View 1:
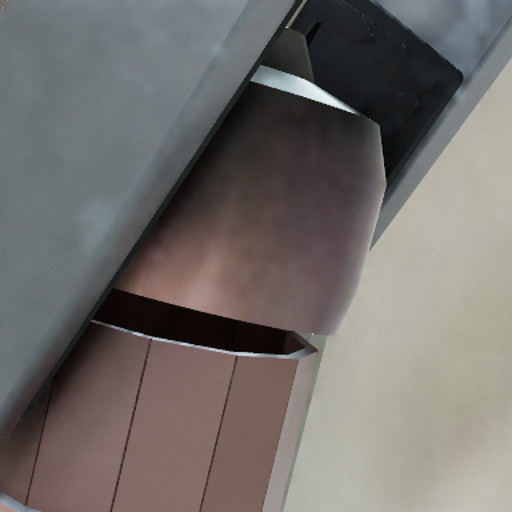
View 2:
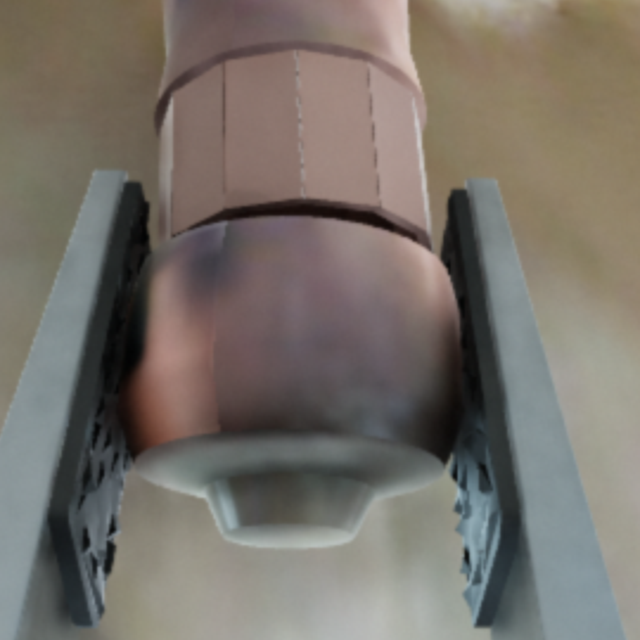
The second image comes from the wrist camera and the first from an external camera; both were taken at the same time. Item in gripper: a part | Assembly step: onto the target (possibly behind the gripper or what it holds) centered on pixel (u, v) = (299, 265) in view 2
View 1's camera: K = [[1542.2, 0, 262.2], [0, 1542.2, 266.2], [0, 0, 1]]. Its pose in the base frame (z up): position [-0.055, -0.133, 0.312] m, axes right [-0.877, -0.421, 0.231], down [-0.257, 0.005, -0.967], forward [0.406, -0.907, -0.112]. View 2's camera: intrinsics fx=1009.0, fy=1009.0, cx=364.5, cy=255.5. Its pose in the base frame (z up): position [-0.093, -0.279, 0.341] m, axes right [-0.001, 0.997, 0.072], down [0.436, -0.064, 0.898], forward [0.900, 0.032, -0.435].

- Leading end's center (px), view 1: (169, 288)
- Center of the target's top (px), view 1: (164, 313)
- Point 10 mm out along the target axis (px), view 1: (184, 225)
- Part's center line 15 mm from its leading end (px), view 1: (203, 156)
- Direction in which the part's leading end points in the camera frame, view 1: [-0.26, 0.97, 0.05]
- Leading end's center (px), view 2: (296, 287)
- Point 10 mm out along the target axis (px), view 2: (302, 340)
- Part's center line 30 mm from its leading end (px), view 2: (288, 532)
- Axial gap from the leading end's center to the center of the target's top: 2.9 mm
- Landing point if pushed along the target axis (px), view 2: (295, 267)
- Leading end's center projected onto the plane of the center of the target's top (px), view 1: (163, 312)
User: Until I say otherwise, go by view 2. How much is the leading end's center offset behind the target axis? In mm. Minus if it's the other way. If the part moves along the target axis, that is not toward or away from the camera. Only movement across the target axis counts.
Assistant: 0.4
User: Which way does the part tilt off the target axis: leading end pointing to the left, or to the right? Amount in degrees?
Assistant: Right, 4 deg
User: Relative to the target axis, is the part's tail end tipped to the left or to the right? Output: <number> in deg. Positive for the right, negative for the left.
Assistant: -4
